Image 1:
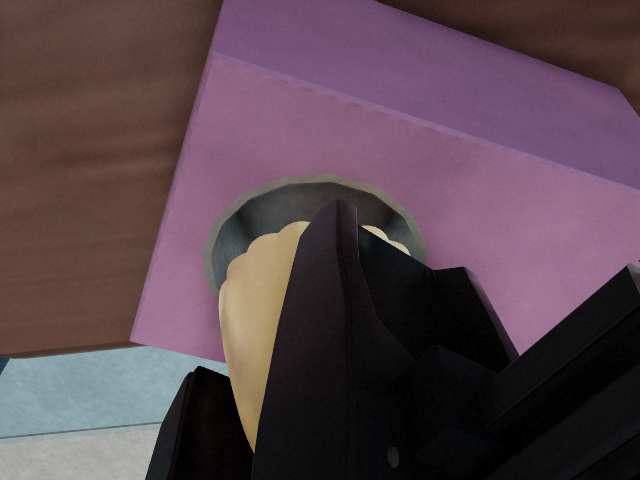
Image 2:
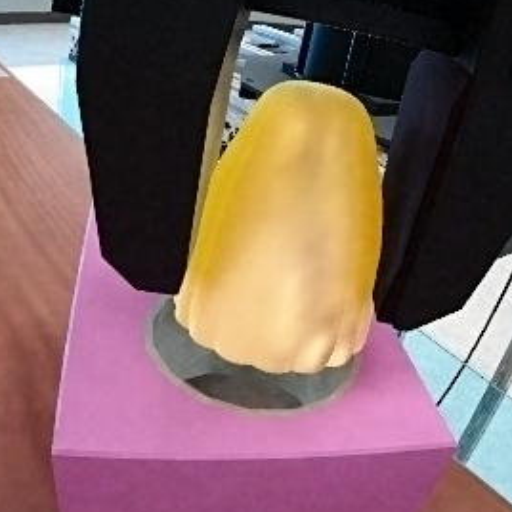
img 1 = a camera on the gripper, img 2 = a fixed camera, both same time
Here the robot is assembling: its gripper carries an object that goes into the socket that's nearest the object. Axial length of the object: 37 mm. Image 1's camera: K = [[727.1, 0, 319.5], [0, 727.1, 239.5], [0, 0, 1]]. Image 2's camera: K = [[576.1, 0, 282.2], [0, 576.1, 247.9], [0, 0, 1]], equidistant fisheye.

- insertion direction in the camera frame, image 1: [-0.01, -0.62, 0.79]
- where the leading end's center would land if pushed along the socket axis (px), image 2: (268, 330)
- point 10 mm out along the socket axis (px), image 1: (316, 314)
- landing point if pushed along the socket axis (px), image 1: (320, 283)
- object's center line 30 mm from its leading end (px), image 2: (312, 134)

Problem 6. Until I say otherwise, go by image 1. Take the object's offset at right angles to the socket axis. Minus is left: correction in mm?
-0.7 mm

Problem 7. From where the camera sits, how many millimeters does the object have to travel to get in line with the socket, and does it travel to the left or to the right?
0.7 mm, to the left

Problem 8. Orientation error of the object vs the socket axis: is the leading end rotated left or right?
left

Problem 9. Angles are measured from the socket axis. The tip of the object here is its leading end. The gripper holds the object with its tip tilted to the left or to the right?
The tip is tilted to the left.
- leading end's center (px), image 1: (320, 293)
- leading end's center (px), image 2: (271, 318)
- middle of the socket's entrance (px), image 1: (315, 269)
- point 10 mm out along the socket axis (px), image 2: (266, 283)
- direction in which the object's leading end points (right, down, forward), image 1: [-0.08, -0.65, 0.75]

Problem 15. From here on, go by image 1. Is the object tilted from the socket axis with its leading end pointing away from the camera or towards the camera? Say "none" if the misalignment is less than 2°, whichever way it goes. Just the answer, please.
towards

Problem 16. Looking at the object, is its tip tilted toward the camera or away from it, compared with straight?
toward
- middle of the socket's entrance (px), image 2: (255, 336)
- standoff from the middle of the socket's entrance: 2.5 mm

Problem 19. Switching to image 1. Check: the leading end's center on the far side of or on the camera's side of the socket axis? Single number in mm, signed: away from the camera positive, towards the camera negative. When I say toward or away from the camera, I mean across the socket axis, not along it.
+2.8
